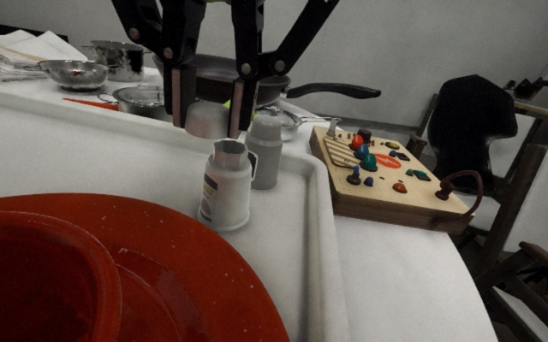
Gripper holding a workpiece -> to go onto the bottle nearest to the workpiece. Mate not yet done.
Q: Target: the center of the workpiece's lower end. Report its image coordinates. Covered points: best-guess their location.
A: [209, 129]

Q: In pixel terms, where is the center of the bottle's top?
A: [231, 146]

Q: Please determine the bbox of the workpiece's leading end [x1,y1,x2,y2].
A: [184, 121, 233, 139]

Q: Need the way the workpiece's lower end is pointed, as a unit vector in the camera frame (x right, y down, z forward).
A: [-0.19, 0.86, 0.48]

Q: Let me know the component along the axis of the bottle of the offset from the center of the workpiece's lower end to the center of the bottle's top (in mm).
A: 14.2

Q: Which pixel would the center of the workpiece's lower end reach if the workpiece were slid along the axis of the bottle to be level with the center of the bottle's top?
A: [208, 148]

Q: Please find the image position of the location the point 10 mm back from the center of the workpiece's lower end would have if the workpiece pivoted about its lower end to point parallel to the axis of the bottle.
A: [210, 115]

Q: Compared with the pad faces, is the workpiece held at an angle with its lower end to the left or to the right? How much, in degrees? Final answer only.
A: 0°

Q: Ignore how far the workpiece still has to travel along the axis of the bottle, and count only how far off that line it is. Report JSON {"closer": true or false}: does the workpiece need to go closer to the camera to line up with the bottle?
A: {"closer": false}

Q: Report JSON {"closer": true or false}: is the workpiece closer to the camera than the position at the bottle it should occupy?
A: {"closer": true}
